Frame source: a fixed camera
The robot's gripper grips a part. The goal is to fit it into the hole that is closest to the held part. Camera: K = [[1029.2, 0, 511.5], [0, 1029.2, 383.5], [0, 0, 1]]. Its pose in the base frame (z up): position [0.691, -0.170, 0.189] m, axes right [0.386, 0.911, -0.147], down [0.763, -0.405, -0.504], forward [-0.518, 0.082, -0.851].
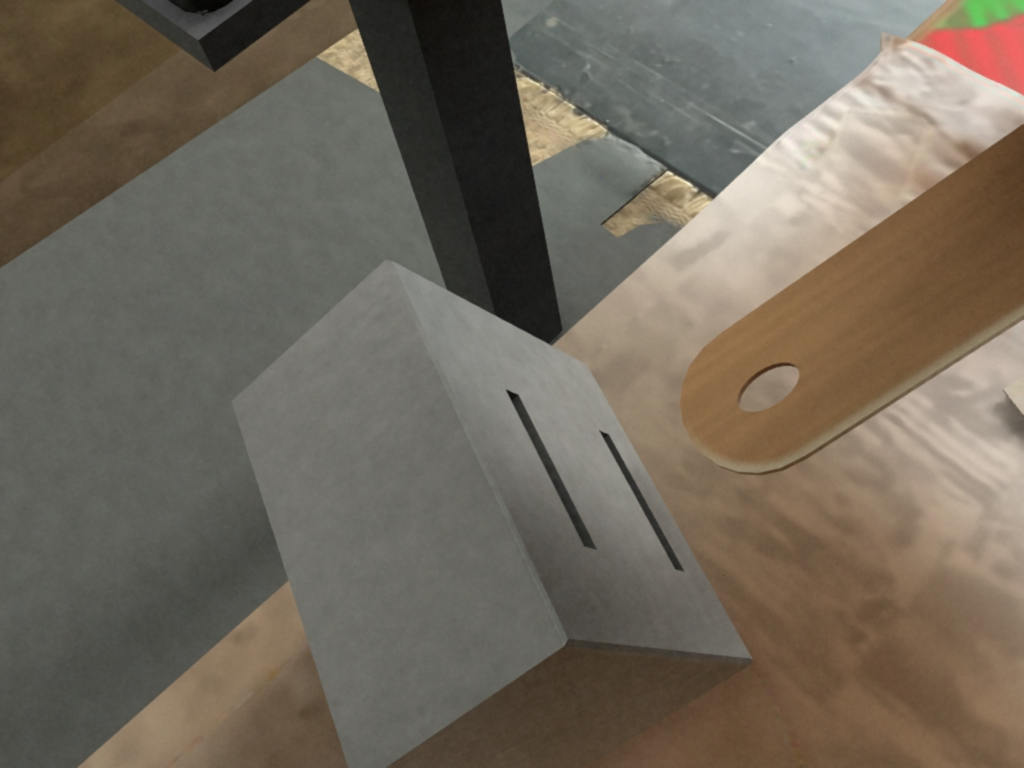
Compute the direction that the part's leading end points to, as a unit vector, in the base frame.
[0.01, -0.93, -0.37]

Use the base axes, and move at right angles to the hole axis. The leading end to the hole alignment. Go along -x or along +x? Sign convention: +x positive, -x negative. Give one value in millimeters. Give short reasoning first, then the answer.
Move down in the image ≈ 2.4 mm, along [0.91, 0.19, -0.36]
Move farther from the camera ≈ -1.8 mm, along [-0.41, 0.43, -0.81]
x: 2.4 × 0.91 + -1.8 × -0.41 = 2.9 mm
=> 2.9

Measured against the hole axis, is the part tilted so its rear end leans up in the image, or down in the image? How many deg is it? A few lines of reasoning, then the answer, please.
Leading end at (691, 440)
30 mm back along its center line: (875, 317)
If it were straight, that would be at (870, 310)
The difference has a component of 9.0 px down in the image
At about 7.55 px/mm, that's 9.0 / 7.55 = 1.2 mm
Its rear end leans asin(1.2 / 30) = 2° that way, so its leading end points up in the image
=> Down, 2°

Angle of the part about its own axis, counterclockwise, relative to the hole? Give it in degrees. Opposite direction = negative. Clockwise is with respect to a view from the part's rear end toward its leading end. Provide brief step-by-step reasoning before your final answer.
Across its leading end, its midline runs from (673, 409) to (711, 472)
Matched to the hole, that would run from (672, 409) to (711, 472)
So it's rolled about 1° clockwise
=> -1

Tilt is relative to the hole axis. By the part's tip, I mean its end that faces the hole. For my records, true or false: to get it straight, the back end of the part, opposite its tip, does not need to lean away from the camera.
True

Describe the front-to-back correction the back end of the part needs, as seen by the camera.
Leaning toward the camera

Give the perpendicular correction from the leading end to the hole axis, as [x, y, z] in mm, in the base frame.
[2.9, -0.3, 0.6]

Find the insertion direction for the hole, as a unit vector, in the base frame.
[0.00, -0.88, -0.47]
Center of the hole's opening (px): (640, 498)
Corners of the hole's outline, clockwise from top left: (598, 430), (608, 434), (684, 571), (675, 569)
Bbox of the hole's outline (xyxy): [598, 430, 684, 571]
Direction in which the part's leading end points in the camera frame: [-0.79, 0.57, 0.23]
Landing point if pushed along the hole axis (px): (633, 482)
